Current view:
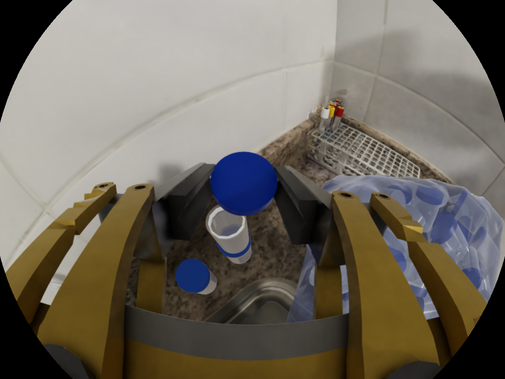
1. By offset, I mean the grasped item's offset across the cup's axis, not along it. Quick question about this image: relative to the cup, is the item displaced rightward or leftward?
It's displaced rightward.
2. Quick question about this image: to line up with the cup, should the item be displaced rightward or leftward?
It should be displaced leftward.
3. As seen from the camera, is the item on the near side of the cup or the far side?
near
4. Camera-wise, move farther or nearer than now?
Farther
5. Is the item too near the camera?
Yes
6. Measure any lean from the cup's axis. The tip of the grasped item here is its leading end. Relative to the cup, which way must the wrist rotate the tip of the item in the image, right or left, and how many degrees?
Right, 4 degrees
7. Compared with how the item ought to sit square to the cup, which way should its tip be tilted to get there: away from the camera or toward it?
Toward it
